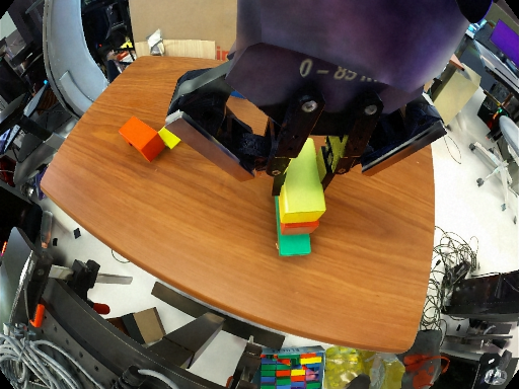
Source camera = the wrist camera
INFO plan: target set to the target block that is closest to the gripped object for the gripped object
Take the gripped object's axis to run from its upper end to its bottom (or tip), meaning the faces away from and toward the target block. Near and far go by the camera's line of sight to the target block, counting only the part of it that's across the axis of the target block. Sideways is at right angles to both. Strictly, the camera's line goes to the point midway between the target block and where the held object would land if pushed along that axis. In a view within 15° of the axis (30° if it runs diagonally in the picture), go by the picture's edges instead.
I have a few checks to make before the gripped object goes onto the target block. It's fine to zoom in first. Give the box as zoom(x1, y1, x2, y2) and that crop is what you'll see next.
zoom(240, 150, 370, 280)
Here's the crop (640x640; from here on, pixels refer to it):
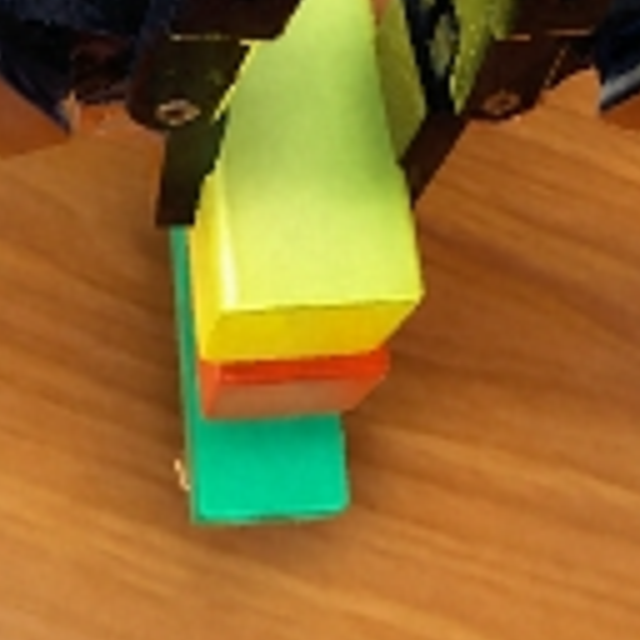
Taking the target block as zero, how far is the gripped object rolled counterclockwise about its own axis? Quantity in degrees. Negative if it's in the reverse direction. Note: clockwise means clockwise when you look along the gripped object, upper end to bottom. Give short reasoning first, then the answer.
Across its bottom, its midline runs from (183, 190) to (351, 183)
Matched to the target block, that would run from (183, 190) to (351, 184)
So it's rolled about 0°
Answer: 0
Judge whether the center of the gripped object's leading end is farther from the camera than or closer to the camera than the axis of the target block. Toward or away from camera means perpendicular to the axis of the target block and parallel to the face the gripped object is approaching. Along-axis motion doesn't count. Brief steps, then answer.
Bottom at (268, 187), target block at (287, 207)
Gap along the axis ≈ 1.6 mm
Pushed straight on, it lands at (267, 191)
Its miss has a component of 7.6 px farther from the camera
Scale that way ≈ 5.29 px/mm
Offset = 7.6 / 5.29 = 1.4 mm
Answer: Farther
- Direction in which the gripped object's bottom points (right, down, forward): [0.00, 0.38, 0.93]
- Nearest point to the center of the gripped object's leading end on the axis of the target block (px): (289, 203)
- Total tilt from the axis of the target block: 1°
